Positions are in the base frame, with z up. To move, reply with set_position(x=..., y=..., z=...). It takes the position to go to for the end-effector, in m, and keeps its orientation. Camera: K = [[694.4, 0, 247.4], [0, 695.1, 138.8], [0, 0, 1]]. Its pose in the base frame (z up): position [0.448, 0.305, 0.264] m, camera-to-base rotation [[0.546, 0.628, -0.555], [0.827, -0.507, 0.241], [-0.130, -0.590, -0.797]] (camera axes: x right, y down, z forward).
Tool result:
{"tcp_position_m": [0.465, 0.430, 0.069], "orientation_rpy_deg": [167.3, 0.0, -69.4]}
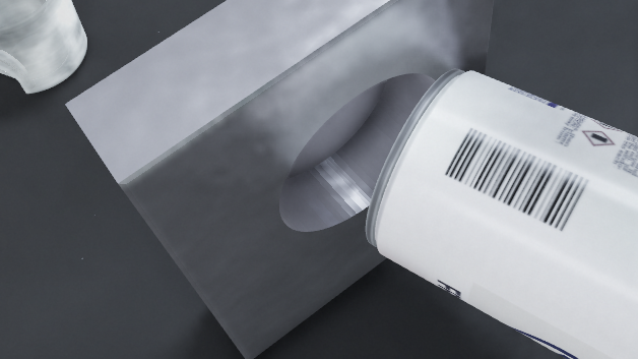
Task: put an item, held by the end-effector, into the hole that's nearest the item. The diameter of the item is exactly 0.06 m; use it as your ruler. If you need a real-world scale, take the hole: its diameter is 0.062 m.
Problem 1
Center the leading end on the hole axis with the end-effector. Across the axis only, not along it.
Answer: set_position(x=0.465, y=0.418, z=0.068)
